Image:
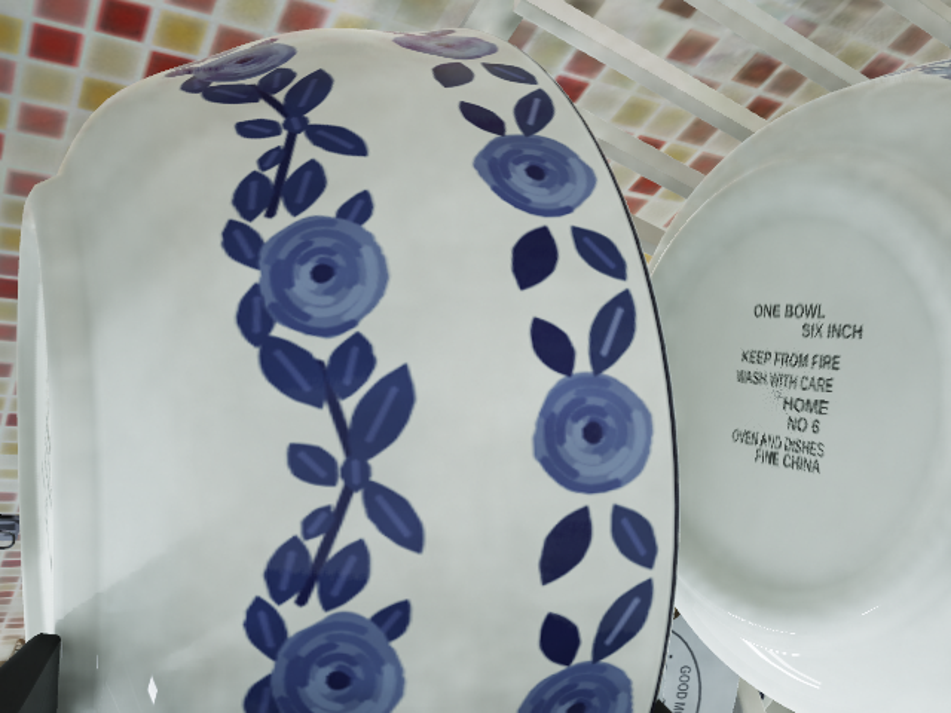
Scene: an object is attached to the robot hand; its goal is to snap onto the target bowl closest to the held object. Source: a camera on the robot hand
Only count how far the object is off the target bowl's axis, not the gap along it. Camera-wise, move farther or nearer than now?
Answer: Nearer
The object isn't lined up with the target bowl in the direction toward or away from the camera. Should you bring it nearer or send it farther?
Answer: Nearer
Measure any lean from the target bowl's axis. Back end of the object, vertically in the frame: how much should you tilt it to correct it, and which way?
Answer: 6°, up
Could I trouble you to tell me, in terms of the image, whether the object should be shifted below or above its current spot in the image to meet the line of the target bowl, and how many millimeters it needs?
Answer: Above, 14 mm
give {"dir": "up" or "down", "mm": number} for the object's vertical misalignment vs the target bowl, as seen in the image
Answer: {"dir": "down", "mm": 14}
